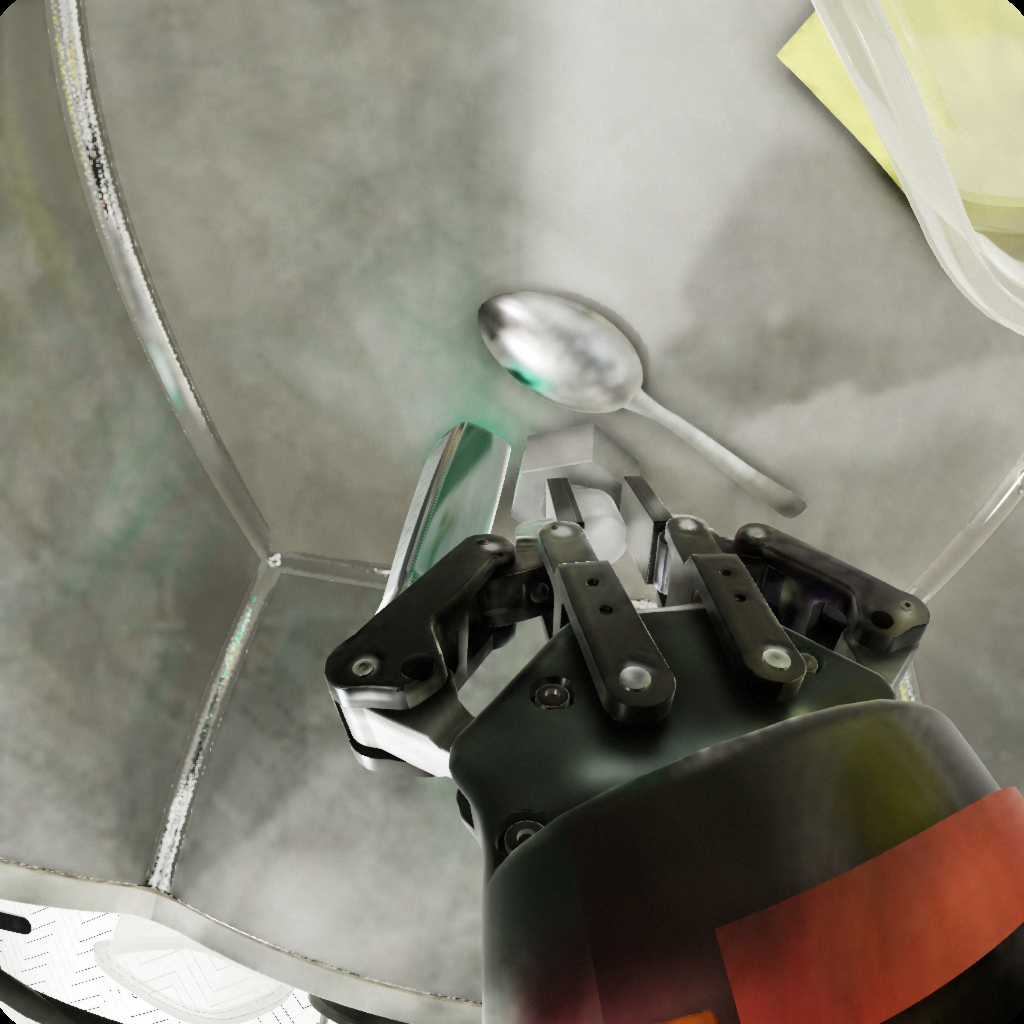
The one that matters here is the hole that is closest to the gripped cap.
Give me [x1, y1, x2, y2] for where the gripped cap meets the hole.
[490, 440, 650, 600]
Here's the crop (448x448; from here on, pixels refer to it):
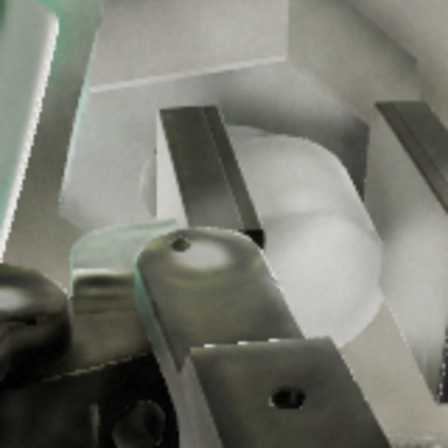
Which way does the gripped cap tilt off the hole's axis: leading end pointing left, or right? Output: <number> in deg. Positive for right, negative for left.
-14
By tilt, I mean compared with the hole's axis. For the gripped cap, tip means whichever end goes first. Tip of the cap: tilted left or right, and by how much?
Left by 14°
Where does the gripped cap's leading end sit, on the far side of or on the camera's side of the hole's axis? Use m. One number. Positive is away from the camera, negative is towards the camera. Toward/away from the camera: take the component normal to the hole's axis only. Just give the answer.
-0.001
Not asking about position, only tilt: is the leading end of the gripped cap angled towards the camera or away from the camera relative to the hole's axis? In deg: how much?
Away, 17°
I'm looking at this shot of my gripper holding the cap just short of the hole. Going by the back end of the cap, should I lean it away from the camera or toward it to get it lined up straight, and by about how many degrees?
Away from the camera, 17°
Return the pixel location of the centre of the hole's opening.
(234, 191)
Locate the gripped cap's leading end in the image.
(268, 212)
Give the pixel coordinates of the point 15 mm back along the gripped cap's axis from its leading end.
(294, 276)
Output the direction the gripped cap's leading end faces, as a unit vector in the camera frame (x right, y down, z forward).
[-0.09, -0.53, 0.85]
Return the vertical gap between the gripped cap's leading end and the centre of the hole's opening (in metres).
0.004 m
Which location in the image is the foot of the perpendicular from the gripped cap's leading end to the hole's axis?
(232, 216)
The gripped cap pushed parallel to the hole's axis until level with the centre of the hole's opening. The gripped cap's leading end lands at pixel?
(269, 187)
